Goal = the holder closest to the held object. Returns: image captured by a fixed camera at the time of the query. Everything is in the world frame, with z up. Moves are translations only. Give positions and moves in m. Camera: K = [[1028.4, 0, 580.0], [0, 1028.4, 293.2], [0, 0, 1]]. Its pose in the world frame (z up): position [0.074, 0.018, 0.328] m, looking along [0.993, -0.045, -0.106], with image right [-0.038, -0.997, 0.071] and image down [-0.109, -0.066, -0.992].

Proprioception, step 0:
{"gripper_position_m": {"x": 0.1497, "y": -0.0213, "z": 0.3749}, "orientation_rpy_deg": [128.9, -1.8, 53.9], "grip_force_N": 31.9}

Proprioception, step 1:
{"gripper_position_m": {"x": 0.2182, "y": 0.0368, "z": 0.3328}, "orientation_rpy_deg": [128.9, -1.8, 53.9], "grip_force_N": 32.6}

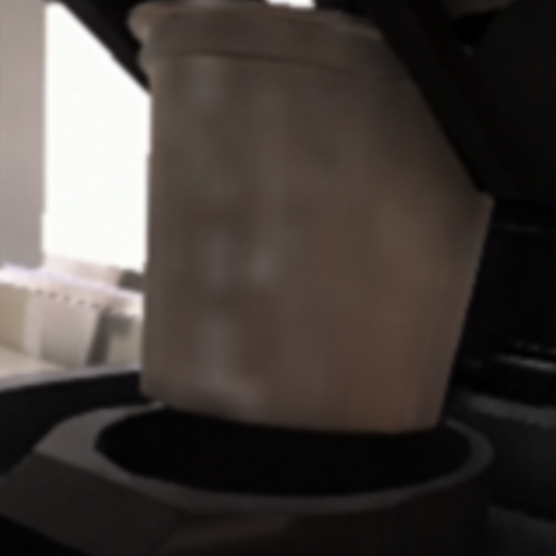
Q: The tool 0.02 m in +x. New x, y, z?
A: {"x": 0.2382, "y": 0.0368, "z": 0.3328}
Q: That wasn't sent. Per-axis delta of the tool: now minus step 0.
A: {"x": 0.0685, "y": 0.0581, "z": -0.0421}
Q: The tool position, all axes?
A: {"x": 0.2182, "y": 0.0368, "z": 0.3328}
